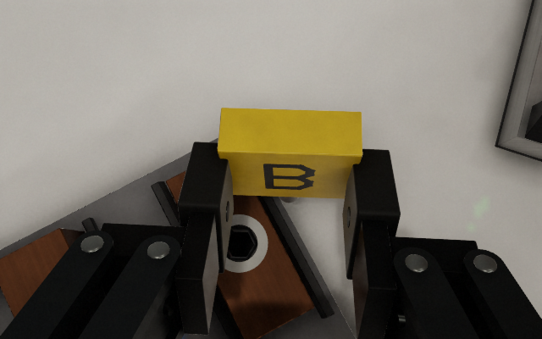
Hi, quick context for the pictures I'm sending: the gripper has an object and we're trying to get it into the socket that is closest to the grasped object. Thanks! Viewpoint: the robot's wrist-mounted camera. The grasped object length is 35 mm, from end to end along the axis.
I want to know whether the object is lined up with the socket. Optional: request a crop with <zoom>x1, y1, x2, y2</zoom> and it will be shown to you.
<zoom>210, 110, 410, 310</zoom>
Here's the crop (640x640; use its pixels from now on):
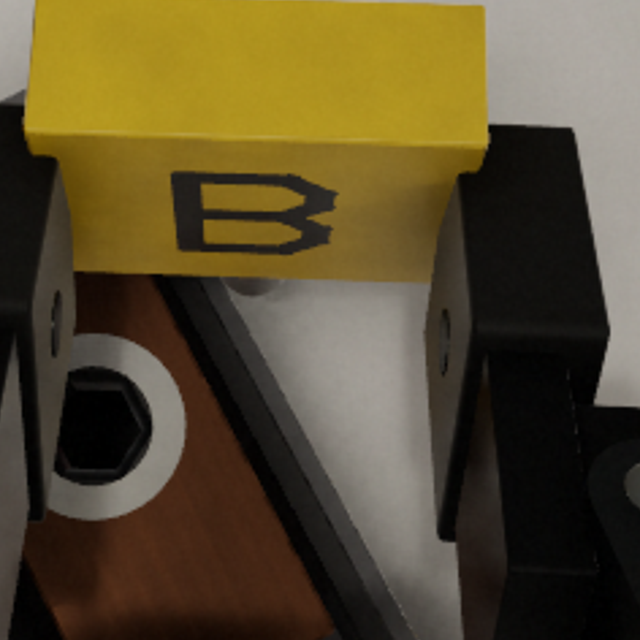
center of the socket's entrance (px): (93, 426)
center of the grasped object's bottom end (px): (252, 269)
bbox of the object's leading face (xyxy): [218, 237, 287, 302]
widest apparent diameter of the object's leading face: 69 px
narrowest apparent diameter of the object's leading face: 65 px
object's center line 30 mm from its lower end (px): (256, 102)
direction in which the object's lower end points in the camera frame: [0.02, 0.37, 0.93]
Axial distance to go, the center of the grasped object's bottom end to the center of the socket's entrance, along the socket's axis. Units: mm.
Hard to tell when looking along the axis: about 0 to 10 mm. A side view would help.
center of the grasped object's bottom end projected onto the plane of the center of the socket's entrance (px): (250, 274)
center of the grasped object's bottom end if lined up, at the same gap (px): (92, 425)
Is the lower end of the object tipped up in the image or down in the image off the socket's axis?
down
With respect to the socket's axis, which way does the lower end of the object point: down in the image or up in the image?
down
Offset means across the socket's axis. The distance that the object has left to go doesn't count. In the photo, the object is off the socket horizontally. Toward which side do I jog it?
The left side
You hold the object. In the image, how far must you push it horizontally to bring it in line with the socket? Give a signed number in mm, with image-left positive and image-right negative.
+12 mm
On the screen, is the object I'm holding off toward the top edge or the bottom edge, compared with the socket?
top
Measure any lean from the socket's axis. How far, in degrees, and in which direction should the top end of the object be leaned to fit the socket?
3.4° to the right
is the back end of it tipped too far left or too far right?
left
